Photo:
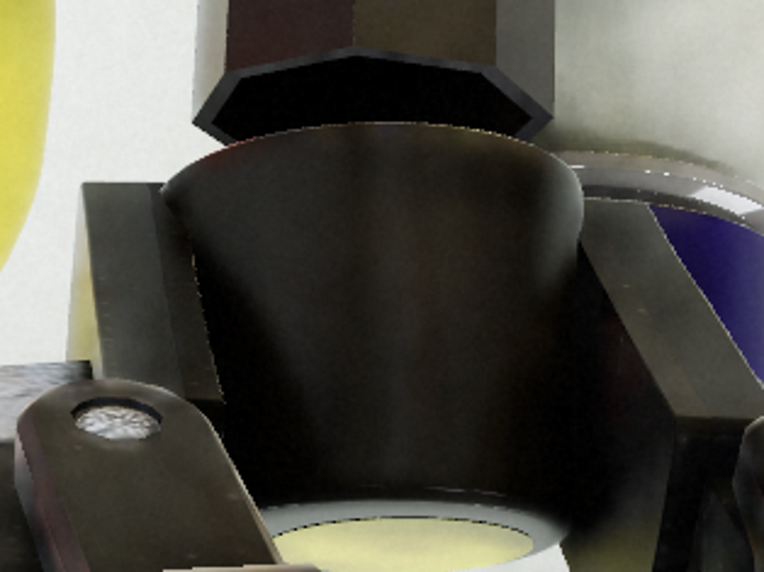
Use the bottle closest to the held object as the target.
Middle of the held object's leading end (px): (365, 202)
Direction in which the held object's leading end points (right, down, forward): [0.02, -0.96, 0.30]
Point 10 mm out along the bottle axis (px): (365, 248)
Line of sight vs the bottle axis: 68°
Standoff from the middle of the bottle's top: 4 mm
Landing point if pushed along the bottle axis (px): (367, 152)
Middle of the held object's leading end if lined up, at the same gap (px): (367, 171)
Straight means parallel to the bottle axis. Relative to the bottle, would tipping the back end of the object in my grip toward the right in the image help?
No
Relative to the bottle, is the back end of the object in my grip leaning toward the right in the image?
Yes
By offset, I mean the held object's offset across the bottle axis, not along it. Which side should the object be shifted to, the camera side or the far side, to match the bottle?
The camera side, 6 mm.
